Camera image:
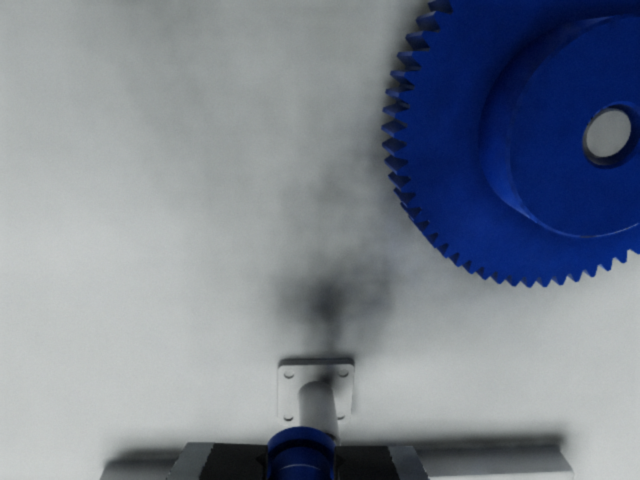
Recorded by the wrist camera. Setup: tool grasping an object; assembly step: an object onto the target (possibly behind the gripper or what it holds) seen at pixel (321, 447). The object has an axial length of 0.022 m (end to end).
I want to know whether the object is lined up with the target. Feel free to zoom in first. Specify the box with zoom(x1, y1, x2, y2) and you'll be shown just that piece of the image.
zoom(220, 350, 350, 480)
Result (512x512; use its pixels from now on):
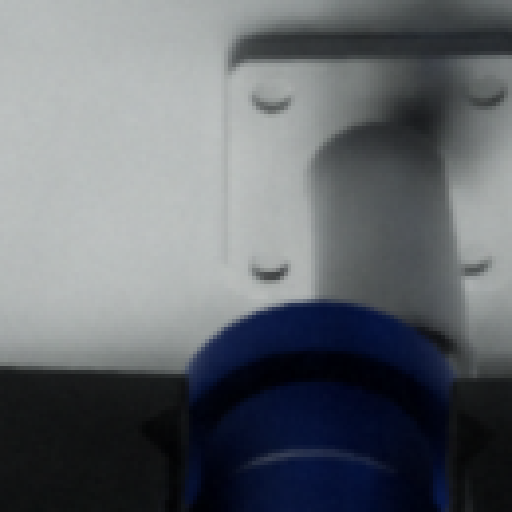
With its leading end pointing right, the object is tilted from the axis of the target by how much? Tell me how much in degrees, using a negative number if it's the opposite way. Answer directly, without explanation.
4
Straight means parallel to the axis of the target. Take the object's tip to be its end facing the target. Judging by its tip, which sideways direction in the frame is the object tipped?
Right
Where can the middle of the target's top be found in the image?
x=398, y=382
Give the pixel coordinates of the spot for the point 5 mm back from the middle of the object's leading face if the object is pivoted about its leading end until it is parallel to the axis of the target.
x=324, y=493
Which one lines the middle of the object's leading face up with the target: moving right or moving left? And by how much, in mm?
right, 4 mm
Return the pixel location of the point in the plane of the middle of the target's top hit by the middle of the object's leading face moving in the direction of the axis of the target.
x=318, y=386
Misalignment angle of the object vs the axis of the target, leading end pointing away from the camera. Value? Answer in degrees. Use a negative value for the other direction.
2
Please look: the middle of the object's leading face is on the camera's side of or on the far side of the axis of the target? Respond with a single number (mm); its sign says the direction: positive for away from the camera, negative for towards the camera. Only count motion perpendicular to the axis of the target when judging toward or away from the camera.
0
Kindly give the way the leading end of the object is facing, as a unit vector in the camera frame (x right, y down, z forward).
[-0.01, -0.35, 0.94]
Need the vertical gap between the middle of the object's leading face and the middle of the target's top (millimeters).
1 mm
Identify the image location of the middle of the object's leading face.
x=319, y=408
